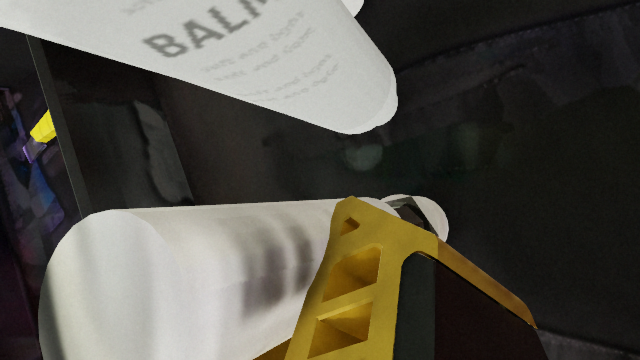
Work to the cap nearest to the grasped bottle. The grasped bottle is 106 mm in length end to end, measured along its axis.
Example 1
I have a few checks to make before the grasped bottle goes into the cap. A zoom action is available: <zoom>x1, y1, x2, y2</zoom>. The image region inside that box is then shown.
<zoom>310, 150, 480, 320</zoom>
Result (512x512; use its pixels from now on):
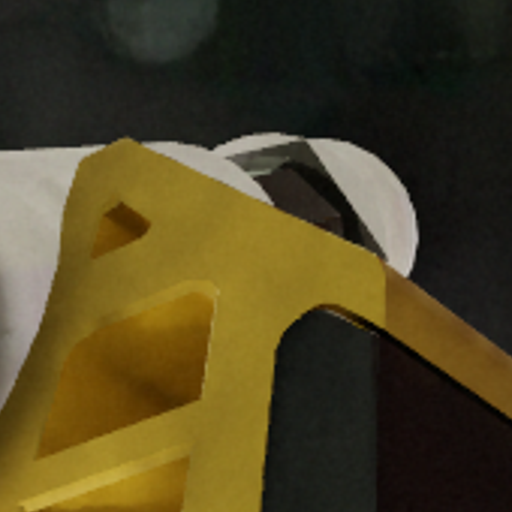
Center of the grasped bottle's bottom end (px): (267, 250)
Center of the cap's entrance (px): (271, 249)
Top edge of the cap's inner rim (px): (271, 156)
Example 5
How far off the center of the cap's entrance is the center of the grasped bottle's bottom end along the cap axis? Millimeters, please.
Can't tell exactly from nearly end-on: roughly 0 to 5 mm. A side view would settle it.
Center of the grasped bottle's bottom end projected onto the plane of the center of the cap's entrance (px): (271, 249)
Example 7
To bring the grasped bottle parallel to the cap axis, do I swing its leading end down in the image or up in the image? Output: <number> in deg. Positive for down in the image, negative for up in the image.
3
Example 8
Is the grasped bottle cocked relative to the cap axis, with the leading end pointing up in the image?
Yes
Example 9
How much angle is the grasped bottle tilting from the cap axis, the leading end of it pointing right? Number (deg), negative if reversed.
8
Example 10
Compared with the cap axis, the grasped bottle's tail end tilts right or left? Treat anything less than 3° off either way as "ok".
Left
